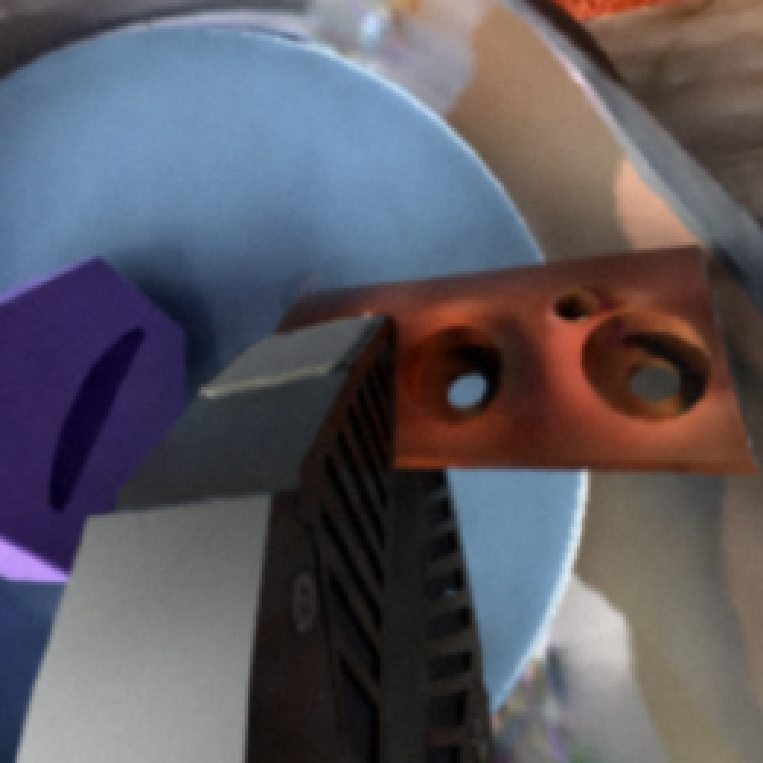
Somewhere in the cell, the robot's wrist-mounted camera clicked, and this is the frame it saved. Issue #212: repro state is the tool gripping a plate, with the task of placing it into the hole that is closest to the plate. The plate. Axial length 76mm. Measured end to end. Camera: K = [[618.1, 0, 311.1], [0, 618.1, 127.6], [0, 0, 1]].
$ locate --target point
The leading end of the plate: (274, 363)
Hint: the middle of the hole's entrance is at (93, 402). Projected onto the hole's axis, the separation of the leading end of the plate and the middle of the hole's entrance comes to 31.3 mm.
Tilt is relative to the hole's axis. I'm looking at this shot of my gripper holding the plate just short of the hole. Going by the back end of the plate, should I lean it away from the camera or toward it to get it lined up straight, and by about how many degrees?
Toward the camera, 3°

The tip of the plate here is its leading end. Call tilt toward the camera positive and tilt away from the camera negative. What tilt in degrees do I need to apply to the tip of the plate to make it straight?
-3°

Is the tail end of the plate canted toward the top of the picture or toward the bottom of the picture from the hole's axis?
Down

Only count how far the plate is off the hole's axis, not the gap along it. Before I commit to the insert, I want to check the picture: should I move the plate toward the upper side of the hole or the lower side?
Move it toward the lower side in the picture.

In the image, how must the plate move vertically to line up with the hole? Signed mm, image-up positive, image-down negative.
-1.6 mm

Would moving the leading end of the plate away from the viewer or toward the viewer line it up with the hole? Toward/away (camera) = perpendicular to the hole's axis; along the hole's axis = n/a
Toward

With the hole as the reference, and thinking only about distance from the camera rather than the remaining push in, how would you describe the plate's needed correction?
Closer to the camera
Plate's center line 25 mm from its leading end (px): (391, 355)
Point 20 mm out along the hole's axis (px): (165, 390)
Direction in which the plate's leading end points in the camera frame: [-0.85, 0.23, 0.47]
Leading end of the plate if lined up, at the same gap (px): (211, 383)
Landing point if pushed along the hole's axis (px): (163, 382)
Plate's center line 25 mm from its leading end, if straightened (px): (386, 343)
